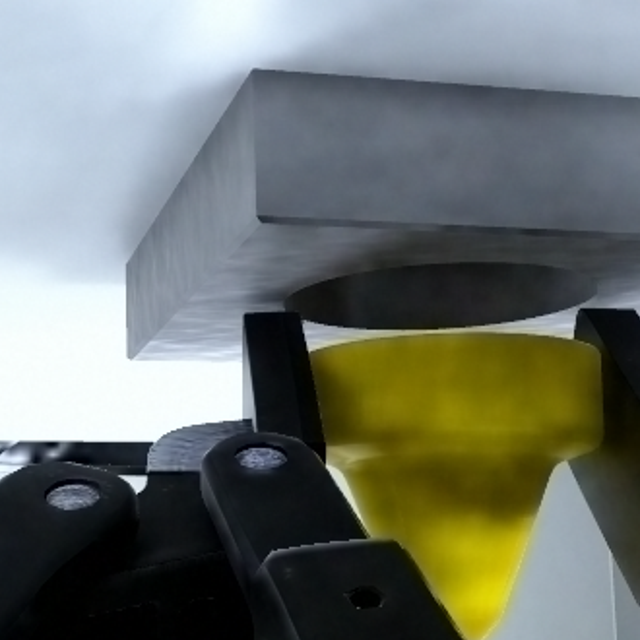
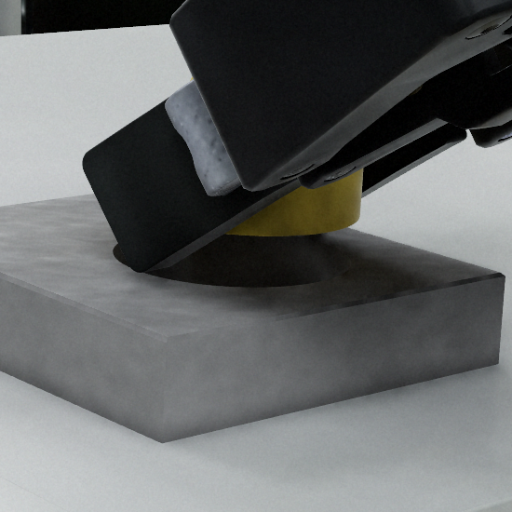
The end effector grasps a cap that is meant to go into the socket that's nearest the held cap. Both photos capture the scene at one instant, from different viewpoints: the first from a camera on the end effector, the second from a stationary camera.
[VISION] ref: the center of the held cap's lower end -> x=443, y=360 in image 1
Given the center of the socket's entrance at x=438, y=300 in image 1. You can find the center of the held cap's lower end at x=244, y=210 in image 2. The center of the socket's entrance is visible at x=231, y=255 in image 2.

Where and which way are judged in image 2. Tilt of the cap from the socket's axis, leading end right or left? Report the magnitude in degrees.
0°

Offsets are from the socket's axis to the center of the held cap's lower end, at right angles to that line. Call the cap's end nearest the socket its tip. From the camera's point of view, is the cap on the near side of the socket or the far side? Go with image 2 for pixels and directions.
The near side.

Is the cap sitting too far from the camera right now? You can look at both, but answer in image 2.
No

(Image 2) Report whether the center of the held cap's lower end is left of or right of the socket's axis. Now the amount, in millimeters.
Right, 1.7 mm
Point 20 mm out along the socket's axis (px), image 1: x=445, y=455
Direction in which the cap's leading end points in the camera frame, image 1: [-0.01, -0.99, 0.13]
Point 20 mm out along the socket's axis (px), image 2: x=237, y=138
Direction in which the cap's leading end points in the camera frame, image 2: [-0.05, 0.98, 0.20]
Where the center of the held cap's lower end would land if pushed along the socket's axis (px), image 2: x=242, y=257
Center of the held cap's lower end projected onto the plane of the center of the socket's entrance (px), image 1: x=440, y=296

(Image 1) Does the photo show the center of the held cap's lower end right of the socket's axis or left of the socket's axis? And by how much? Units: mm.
Right, 0.2 mm
